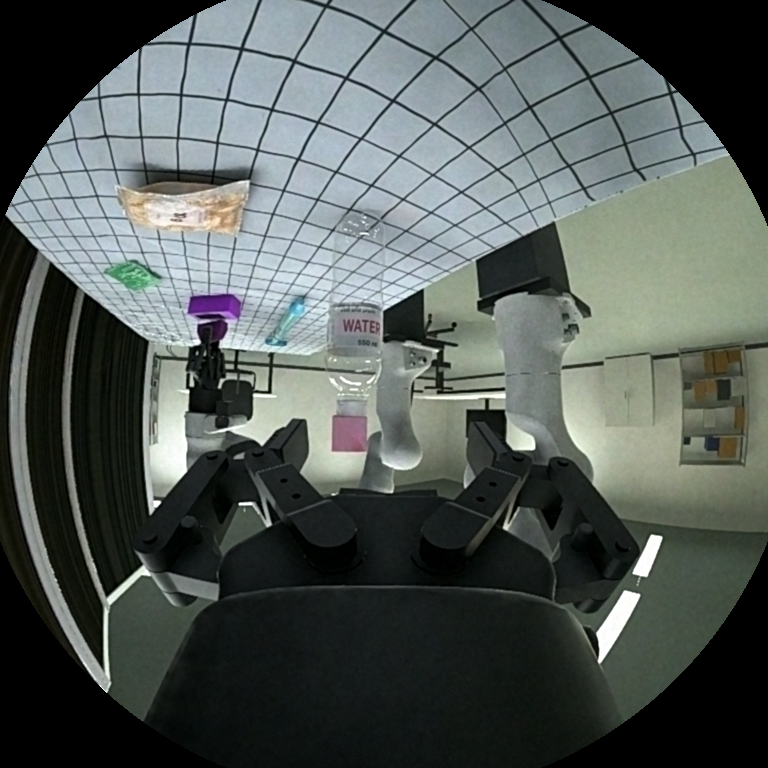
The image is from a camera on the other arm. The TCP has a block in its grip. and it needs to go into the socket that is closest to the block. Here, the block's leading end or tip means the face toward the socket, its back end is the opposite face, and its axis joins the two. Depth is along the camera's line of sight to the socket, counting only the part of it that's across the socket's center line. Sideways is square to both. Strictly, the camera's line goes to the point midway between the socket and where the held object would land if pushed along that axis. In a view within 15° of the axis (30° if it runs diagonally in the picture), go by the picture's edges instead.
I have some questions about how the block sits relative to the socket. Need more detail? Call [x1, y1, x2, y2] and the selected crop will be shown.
[170, 270, 270, 370]
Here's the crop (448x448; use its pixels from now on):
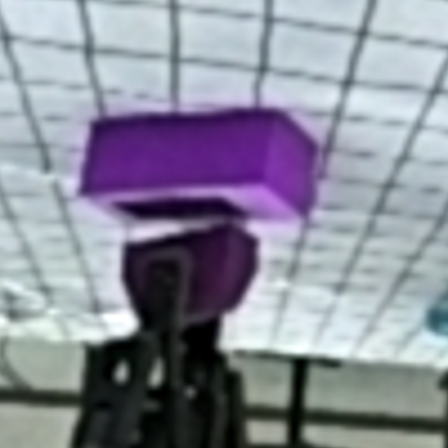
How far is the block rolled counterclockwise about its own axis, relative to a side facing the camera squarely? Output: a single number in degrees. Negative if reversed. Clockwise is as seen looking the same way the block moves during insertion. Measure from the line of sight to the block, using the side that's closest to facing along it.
+30
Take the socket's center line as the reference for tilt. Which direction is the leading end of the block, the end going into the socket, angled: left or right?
left
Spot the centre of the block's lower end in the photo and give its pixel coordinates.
x=190, y=240
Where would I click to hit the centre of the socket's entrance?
x=178, y=208
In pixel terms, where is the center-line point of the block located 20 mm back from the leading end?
x=189, y=281
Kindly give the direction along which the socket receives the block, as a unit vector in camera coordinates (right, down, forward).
[0.02, -1.00, 0.08]
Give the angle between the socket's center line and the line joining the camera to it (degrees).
74
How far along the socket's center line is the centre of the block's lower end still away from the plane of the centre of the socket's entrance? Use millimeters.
14 mm
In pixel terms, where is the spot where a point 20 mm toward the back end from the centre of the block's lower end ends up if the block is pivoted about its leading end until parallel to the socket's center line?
x=184, y=281
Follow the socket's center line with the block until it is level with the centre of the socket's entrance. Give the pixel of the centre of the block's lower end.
x=194, y=211
